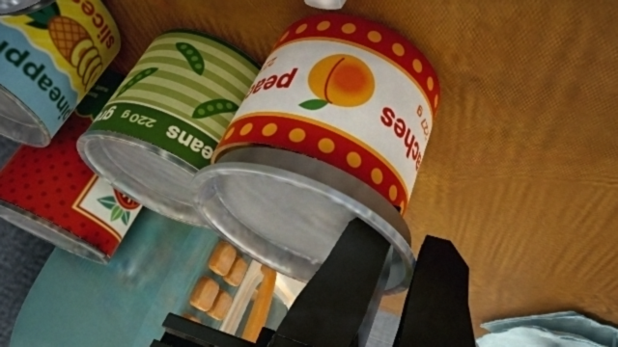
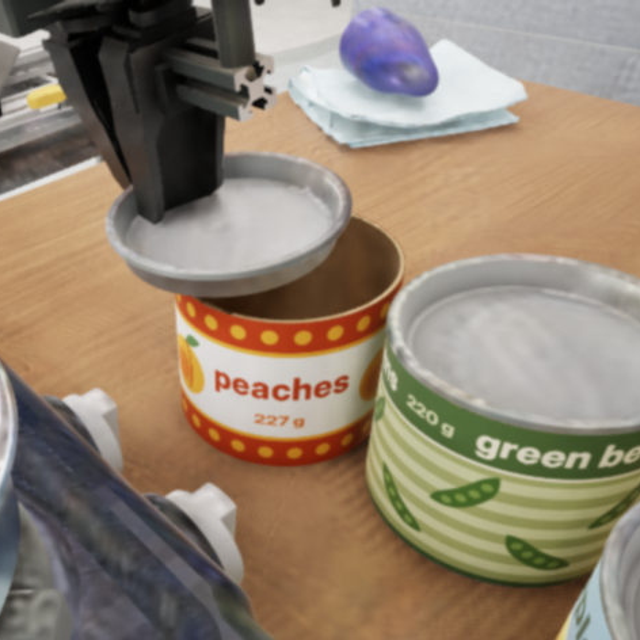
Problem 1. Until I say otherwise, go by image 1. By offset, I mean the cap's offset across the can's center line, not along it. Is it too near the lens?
Yes
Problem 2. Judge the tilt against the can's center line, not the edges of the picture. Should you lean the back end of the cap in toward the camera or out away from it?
away
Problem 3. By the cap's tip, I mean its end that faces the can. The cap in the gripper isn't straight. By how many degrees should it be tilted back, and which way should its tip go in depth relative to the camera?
3°, tip toward the camera
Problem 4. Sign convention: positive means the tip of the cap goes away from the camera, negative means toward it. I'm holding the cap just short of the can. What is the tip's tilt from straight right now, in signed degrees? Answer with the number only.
3
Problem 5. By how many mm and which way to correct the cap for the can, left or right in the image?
3 mm left
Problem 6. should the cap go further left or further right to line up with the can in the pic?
further left
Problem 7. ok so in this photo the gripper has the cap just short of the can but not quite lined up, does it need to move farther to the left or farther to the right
farther to the left
